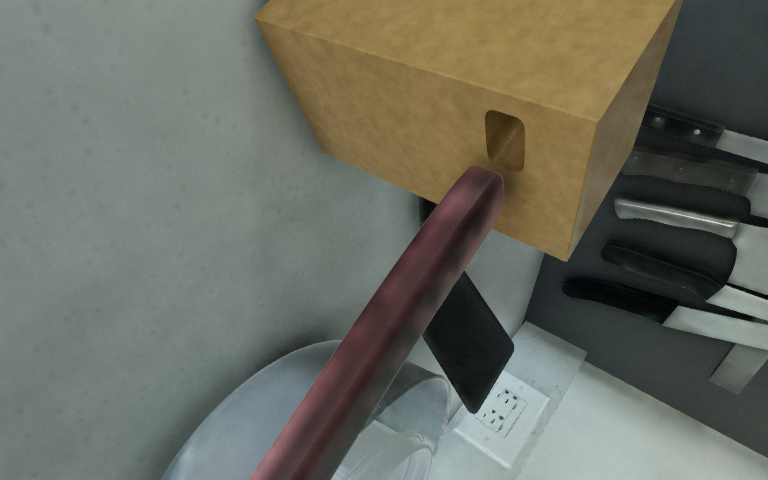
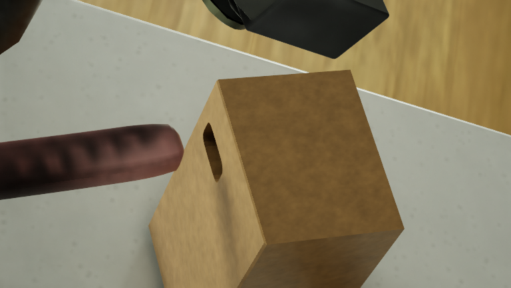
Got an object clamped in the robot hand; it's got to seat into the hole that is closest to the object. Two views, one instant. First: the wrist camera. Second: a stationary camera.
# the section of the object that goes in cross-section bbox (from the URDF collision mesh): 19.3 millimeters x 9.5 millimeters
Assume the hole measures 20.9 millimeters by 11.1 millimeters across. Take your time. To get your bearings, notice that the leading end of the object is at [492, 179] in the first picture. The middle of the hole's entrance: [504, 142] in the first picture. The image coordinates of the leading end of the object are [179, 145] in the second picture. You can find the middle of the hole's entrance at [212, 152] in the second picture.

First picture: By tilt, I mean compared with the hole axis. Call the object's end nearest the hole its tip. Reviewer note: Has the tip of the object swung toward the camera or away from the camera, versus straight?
The tip has swung 4° toward the camera.

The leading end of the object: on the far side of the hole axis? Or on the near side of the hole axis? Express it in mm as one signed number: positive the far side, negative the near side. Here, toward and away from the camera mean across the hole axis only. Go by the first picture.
-3

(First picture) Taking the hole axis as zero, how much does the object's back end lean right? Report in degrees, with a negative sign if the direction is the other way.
0

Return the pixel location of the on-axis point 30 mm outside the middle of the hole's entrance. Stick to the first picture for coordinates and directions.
[442, 231]

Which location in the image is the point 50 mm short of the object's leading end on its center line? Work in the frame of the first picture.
[371, 354]

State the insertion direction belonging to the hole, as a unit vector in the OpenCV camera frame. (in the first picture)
[0.57, -0.77, 0.30]

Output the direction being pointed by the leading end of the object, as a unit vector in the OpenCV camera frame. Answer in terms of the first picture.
[0.58, -0.79, 0.22]

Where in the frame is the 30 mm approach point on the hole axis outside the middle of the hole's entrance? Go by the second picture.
[131, 159]

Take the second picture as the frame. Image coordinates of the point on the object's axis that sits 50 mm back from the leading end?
[41, 168]

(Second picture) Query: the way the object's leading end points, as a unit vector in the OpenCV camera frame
[0.91, -0.16, 0.38]

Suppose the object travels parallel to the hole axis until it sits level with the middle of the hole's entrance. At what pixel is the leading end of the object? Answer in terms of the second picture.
[213, 142]

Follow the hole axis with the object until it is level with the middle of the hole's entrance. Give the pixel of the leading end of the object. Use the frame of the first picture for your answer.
[518, 142]

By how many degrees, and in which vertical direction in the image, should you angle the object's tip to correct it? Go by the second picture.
4° down

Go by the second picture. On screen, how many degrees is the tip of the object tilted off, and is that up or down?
4°, up
